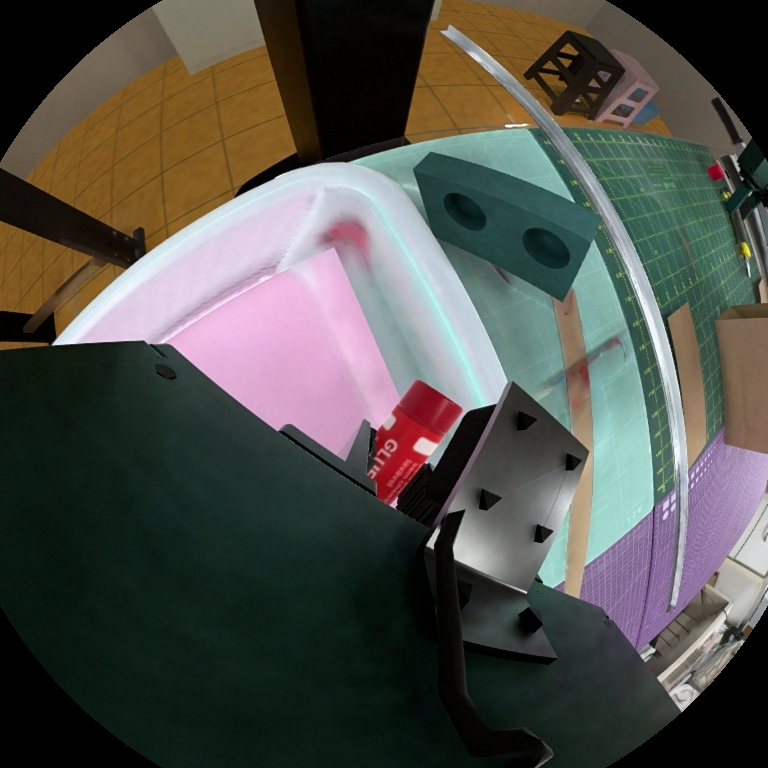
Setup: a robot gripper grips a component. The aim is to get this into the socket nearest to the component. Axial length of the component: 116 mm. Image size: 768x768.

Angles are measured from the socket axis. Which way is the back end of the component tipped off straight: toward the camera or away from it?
The back end is tipped away from the camera.

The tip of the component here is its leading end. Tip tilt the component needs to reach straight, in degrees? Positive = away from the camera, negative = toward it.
+3°

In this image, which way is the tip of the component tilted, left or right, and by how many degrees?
Left, 2 degrees

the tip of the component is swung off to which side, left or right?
left

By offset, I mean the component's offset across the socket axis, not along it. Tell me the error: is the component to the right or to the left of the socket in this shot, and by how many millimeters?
To the left, 5.2 millimeters
